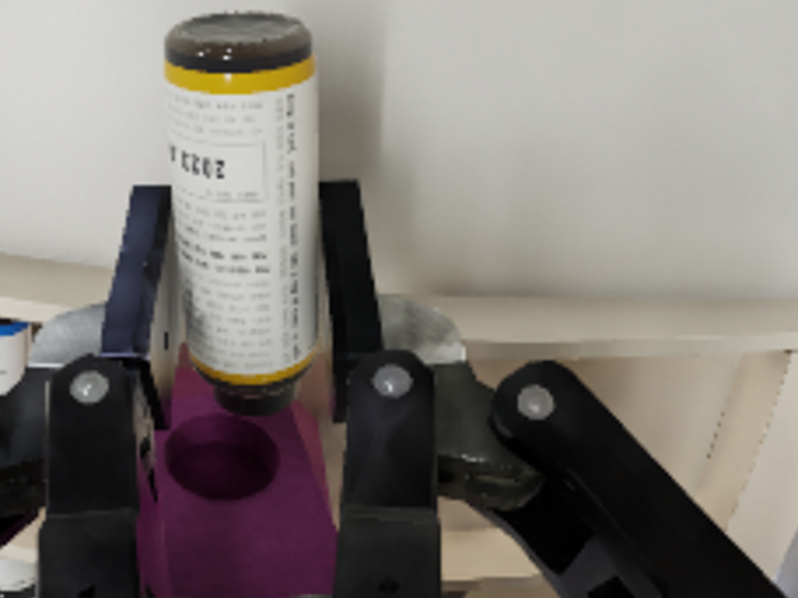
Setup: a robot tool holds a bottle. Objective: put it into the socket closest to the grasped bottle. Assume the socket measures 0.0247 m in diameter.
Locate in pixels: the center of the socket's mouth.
(221, 455)
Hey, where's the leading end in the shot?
(255, 389)
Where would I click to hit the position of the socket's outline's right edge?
(279, 462)
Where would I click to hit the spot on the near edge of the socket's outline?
(215, 500)
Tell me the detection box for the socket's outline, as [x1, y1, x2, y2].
[163, 414, 279, 501]
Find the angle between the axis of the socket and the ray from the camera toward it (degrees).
38
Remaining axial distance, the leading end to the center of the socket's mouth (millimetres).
28.3 mm
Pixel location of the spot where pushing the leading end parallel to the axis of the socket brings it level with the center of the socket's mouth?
(242, 477)
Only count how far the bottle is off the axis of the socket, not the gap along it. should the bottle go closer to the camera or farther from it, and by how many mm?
farther from the camera, 5.1 mm
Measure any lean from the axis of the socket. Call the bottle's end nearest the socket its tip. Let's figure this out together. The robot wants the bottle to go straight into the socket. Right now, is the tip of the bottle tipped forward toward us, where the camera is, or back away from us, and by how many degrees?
Forward toward us, 6 degrees.
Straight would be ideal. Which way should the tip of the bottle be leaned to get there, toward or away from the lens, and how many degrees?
Away from the lens, 6°
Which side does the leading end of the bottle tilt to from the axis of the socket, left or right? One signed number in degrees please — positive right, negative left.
+8
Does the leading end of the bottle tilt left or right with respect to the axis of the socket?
right
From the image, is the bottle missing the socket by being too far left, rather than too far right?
No
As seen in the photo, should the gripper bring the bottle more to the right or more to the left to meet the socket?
It should bring it more to the left.
